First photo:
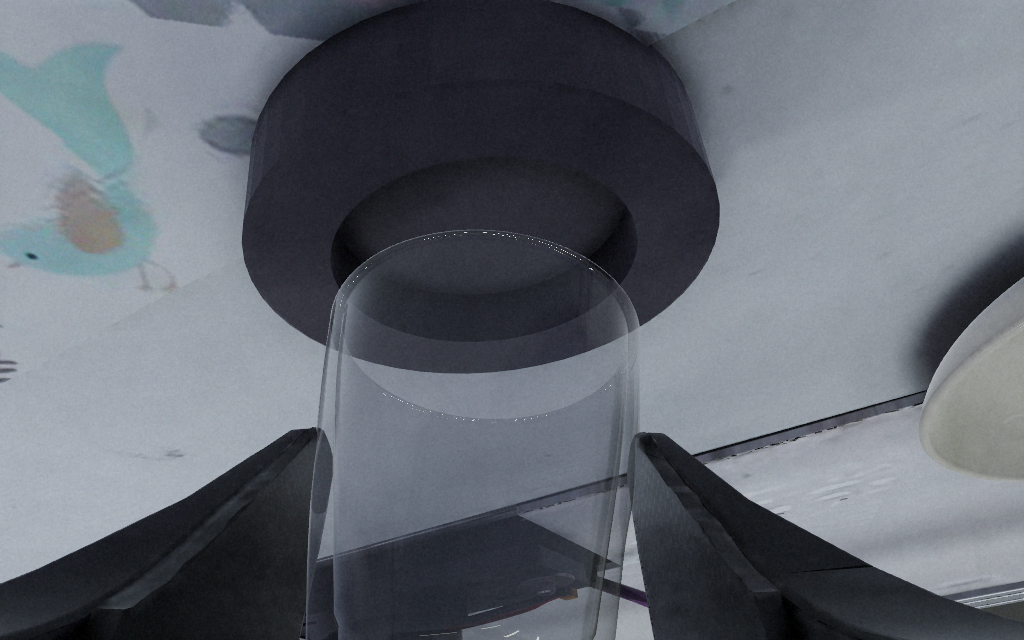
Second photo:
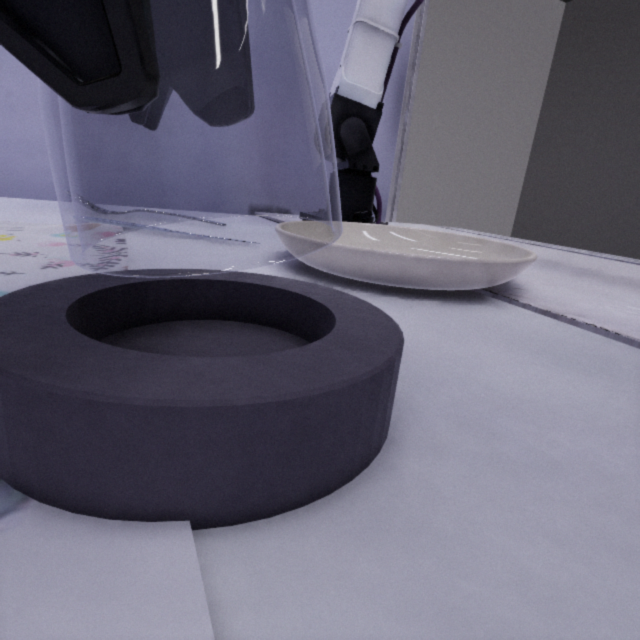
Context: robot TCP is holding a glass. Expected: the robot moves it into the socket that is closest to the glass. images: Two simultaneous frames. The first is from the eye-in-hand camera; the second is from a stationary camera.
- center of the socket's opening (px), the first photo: x=486, y=263
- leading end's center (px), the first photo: x=485, y=338
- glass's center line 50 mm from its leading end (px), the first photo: x=469, y=573
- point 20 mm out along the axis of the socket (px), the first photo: x=493, y=343
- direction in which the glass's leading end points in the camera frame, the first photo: [0.03, -0.76, 0.64]
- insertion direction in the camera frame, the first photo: [-0.09, -0.84, 0.53]
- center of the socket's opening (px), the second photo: x=211, y=307
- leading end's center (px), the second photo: x=215, y=238
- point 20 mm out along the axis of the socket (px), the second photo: x=213, y=230
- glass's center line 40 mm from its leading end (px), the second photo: x=186, y=47
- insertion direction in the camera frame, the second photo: [-0.10, 0.95, 0.30]
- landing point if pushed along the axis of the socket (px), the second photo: x=213, y=309
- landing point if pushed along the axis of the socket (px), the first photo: x=479, y=266

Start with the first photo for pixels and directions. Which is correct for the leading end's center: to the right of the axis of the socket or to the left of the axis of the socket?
left

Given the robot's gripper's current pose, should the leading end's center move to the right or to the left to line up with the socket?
right

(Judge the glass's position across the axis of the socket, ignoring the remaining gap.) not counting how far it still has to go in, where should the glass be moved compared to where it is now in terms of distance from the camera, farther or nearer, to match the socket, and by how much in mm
nearer, 0.9 mm

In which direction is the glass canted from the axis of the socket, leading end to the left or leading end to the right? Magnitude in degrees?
right, 7°

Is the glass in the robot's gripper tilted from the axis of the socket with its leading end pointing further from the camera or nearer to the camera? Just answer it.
further

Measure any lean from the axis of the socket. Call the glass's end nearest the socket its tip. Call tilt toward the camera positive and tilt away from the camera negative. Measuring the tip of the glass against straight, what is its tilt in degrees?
-8°

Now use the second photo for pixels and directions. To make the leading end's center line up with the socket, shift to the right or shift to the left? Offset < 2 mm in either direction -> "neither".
neither
